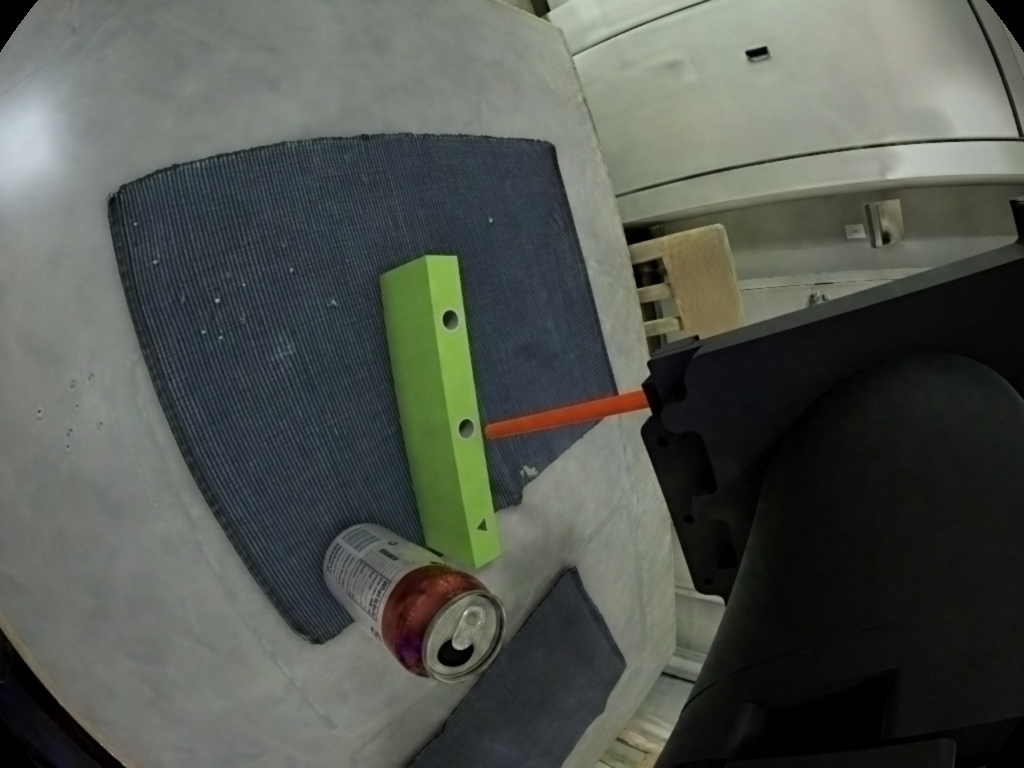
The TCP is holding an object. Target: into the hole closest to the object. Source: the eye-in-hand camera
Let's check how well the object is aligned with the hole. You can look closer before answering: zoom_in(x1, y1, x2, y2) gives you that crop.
zoom_in(420, 380, 520, 480)
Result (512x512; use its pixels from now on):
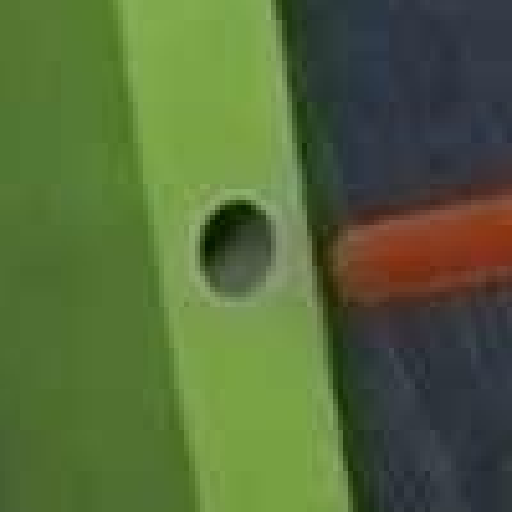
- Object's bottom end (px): (357, 265)
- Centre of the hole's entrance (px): (238, 250)
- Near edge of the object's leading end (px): (329, 262)
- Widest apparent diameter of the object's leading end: 71 px
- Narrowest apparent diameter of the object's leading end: 54 px
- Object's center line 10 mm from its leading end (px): (412, 254)
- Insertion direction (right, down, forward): [-0.72, 0.00, 0.70]
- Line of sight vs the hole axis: 40.0°
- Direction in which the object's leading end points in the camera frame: [-0.68, 0.21, 0.71]
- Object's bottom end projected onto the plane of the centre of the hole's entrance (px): (249, 252)
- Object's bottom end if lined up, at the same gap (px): (346, 262)
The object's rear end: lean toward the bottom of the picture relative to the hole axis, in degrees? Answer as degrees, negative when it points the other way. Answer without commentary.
-11.5
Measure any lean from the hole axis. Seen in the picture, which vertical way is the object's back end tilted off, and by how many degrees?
Up, 11.5°
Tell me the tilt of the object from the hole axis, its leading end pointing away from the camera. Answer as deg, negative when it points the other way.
4.0
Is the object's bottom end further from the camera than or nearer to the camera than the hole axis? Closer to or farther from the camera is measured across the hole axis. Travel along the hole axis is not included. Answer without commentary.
Further
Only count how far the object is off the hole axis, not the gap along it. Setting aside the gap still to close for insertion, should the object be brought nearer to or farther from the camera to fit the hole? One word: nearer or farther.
nearer
